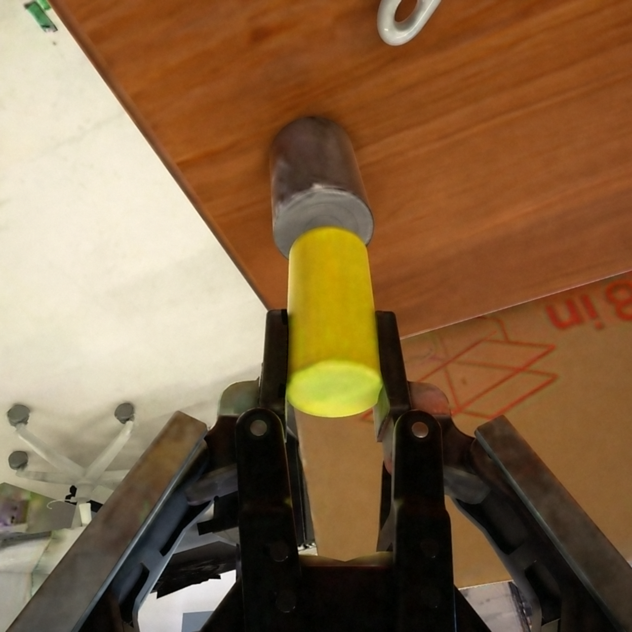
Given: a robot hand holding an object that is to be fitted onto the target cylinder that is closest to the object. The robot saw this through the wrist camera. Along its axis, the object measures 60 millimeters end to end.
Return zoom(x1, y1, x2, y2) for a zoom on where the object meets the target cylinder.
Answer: zoom(140, 110, 510, 480)
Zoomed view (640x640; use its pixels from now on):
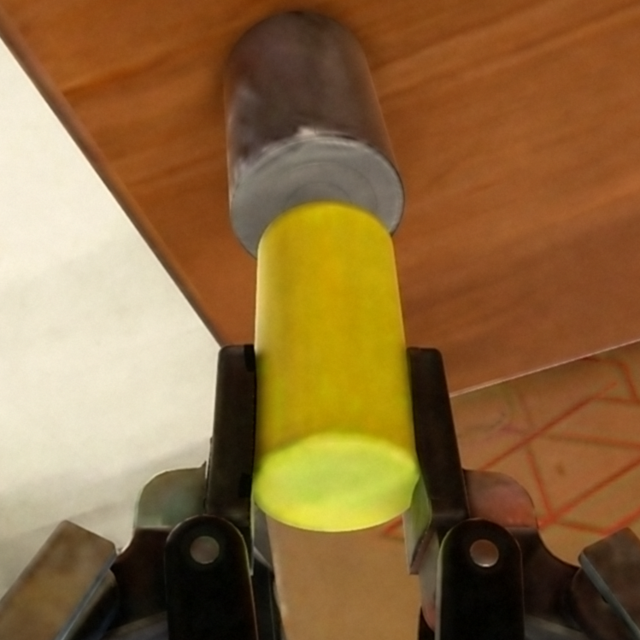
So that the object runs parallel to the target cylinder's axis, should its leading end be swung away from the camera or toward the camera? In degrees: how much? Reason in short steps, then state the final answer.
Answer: If it were straight, the object would be seen about 42° from end-on
It's seen about 42° from end-on
Its tail end leans 42 - 42 = 0°
Answer: 0°
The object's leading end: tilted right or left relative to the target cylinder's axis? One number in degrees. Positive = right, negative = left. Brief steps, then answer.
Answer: Leading end at [325, 252]
50 mm back along its center line: [334, 441]
If it were straight, that would be at [356, 437]
The difference has a component of 23.2 px left
At about 5.58 px/mm, that's 23.2 / 5.58 = 4.2 mm
Its tail end leans asin(4.2 / 50) = 5° that way, so its leading end points right
Answer: 5
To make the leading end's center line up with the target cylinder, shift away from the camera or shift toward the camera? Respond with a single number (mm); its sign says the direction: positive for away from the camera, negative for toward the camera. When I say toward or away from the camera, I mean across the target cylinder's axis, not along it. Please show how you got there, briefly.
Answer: Leading end at [325, 252], target cylinder at [318, 212]
Gap along the axis ≈ 22.5 mm
Pushed straight on, it lands at [314, 190]
Its miss has a component of 22.6 px toward the camera
Scale that way ≈ 3.31 px/mm
Offset = 22.6 / 3.31 = 6.8 mm
Answer: 6.8
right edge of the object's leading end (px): [392, 244]
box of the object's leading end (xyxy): [258, 199, 392, 299]
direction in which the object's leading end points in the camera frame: [-0.01, -0.76, 0.65]
